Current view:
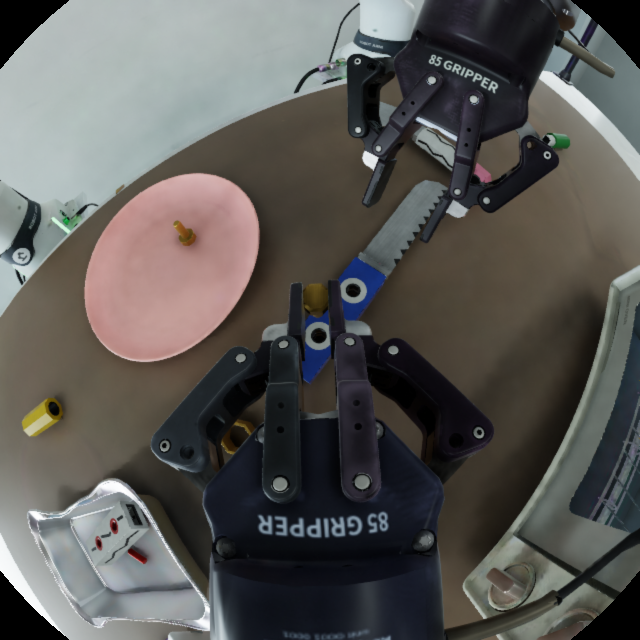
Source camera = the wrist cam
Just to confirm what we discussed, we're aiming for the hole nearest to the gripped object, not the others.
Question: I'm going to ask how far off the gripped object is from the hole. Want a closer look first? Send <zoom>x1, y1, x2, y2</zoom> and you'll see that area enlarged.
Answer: <zoom>250, 260, 350, 360</zoom>
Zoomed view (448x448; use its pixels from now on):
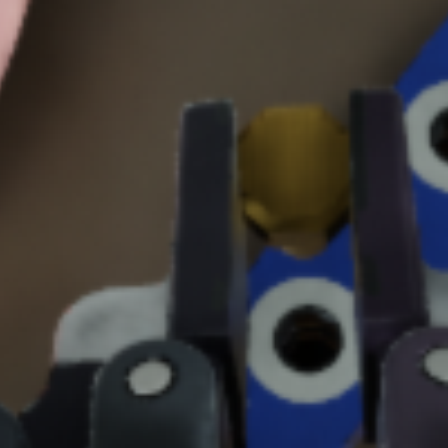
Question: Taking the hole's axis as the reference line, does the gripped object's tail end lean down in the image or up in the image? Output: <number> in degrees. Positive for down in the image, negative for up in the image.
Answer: 1
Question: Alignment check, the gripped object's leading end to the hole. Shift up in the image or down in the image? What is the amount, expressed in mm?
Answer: 8.9 mm down
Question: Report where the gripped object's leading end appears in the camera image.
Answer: x=305, y=235
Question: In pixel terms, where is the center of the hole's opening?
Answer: x=308, y=339
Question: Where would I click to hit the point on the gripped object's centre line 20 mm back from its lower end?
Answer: x=298, y=191
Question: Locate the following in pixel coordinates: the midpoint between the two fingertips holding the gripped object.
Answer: x=294, y=152
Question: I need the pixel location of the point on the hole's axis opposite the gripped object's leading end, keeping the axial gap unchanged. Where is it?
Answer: x=301, y=295
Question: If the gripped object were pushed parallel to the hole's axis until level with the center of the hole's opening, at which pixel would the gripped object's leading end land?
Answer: x=311, y=286
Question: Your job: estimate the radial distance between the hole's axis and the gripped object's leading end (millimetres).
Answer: 8.9
